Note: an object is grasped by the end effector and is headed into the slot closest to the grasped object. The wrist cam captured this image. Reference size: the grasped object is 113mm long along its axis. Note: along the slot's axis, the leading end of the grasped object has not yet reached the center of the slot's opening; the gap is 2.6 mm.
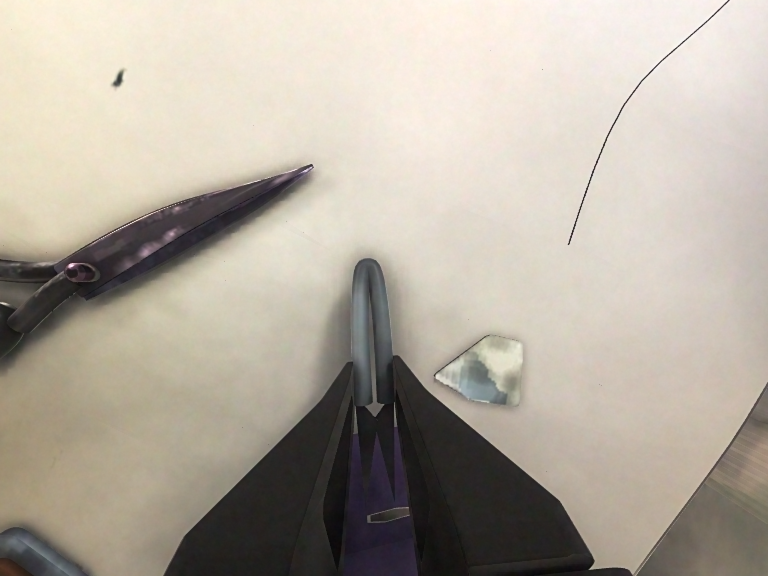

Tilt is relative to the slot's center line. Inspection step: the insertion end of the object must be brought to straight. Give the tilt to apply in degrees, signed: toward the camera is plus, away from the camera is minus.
-16.0°
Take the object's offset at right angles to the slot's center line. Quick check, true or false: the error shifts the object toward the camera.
False
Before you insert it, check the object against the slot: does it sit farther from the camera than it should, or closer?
Farther
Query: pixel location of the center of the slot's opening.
[390, 514]
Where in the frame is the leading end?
[380, 504]
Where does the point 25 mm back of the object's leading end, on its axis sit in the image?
[376, 441]
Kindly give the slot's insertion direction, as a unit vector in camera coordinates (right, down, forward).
[0.05, 0.99, 0.10]
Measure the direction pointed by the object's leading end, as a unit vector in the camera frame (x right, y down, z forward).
[0.06, 0.98, -0.18]
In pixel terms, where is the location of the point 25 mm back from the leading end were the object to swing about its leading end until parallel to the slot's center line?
[377, 451]
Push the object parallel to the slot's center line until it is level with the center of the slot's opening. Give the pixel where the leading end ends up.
[380, 509]
